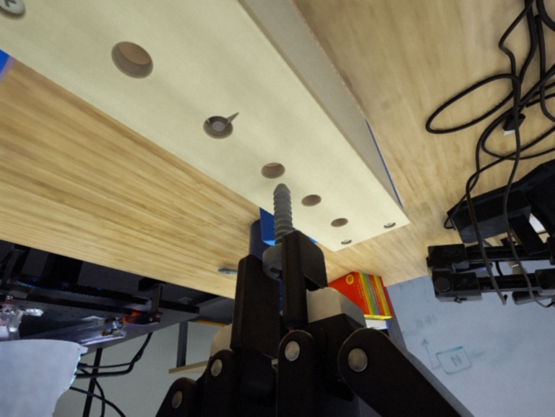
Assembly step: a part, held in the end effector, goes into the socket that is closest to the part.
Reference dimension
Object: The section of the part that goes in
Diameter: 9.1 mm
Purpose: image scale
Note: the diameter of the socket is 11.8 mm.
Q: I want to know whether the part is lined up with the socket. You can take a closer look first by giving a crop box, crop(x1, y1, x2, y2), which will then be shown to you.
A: crop(230, 140, 350, 260)
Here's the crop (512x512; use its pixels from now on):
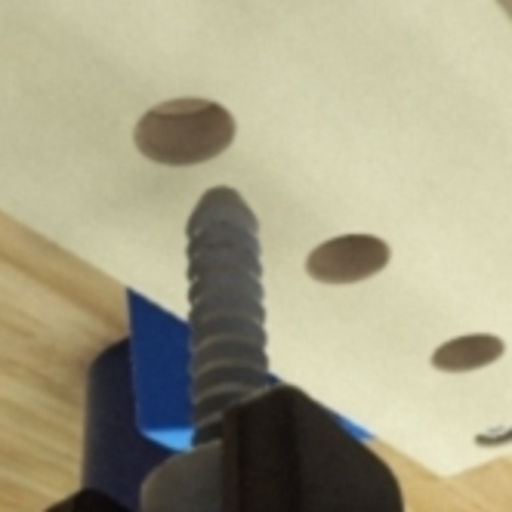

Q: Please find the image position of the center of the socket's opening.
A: x=185, y=133

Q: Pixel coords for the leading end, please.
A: x=221, y=201

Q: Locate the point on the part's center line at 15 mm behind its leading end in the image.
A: x=225, y=294

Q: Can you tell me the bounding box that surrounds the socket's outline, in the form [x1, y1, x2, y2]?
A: [137, 100, 232, 163]

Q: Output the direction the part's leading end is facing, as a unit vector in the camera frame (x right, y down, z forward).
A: [-0.03, -0.77, 0.64]

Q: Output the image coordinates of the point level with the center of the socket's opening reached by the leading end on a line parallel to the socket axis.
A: x=213, y=144

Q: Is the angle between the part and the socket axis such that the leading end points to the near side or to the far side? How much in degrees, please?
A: 7° to the far side

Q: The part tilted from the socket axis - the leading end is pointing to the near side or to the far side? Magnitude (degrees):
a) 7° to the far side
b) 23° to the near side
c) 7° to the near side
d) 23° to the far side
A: a

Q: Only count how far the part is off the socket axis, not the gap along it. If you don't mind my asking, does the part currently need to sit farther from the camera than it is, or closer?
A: closer

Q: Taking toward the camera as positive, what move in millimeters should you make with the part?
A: 3 mm

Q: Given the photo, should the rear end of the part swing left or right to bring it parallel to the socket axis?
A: right

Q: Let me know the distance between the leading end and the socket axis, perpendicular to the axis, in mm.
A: 4
